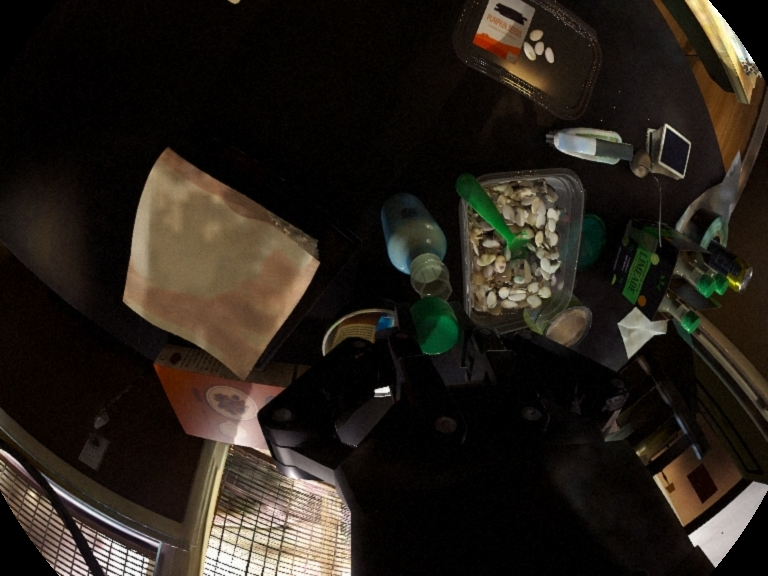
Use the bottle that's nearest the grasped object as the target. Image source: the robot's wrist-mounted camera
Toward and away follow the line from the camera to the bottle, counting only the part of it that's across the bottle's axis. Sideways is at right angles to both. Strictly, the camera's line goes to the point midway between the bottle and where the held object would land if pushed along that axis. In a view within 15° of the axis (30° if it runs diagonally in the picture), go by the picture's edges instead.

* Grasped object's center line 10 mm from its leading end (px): [433, 326]
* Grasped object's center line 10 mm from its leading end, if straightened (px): [433, 328]
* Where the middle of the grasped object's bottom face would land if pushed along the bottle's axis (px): [422, 295]
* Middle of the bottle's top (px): [436, 292]
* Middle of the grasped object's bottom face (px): [429, 316]
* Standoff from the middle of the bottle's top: 21.4 mm
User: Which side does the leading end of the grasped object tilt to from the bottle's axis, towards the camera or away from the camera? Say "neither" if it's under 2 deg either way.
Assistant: Away
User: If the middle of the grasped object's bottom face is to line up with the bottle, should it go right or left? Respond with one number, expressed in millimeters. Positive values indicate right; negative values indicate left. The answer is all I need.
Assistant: +8.2
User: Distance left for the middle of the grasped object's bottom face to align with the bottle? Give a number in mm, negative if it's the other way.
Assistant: -8.2
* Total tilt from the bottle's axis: 7 deg
